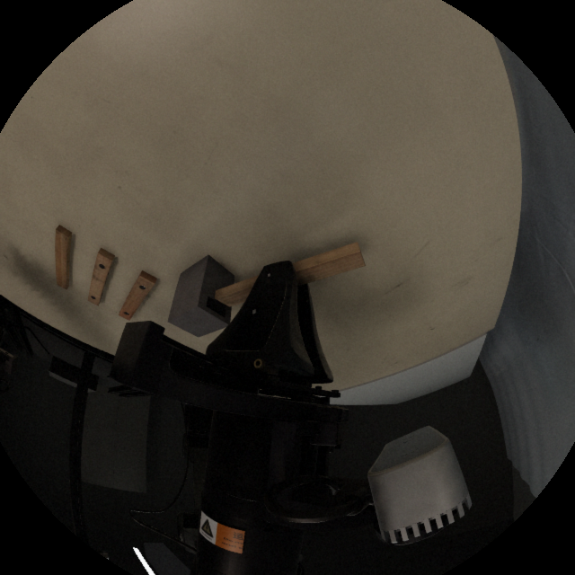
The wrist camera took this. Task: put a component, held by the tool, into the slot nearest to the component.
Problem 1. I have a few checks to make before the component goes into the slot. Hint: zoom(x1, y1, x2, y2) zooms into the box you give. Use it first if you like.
zoom(180, 260, 280, 360)
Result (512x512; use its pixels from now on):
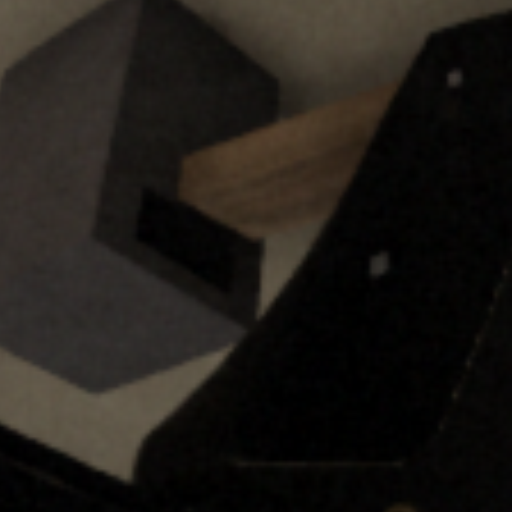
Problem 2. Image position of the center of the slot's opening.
x=187, y=241
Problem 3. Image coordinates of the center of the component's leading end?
x=218, y=200
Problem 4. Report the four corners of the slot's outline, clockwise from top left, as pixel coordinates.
x=143, y=184, x=236, y=244, x=230, y=296, x=134, y=237
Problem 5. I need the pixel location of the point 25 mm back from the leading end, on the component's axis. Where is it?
x=347, y=157
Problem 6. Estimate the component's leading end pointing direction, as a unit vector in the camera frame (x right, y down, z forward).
[-0.89, 0.27, 0.36]
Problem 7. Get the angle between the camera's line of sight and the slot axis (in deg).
49°
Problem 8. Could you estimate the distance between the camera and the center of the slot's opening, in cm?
17.4 cm
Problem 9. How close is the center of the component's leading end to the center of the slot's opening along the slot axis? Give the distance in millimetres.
1.8 mm
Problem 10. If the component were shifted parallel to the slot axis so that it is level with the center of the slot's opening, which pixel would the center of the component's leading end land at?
x=210, y=204
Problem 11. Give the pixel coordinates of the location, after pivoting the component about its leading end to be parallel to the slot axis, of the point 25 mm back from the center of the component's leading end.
x=340, y=142
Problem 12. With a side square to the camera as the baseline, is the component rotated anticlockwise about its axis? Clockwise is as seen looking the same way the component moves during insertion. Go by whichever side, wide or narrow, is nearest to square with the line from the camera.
No
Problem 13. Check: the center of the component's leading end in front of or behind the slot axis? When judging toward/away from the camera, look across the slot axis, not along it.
Behind
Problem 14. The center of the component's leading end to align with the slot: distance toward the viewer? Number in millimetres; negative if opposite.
8.8
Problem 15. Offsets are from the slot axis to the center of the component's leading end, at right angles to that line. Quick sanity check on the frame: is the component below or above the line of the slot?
Above
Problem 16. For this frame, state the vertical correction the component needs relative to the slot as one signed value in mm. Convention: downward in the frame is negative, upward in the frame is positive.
-3.7 mm
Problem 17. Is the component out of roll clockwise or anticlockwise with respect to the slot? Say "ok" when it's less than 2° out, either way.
Anticlockwise
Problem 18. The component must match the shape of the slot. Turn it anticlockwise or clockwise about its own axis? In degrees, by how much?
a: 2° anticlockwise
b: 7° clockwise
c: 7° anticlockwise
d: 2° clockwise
b
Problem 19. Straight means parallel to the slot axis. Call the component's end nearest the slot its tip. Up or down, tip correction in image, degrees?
Down 6°
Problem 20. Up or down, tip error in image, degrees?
Up 6°
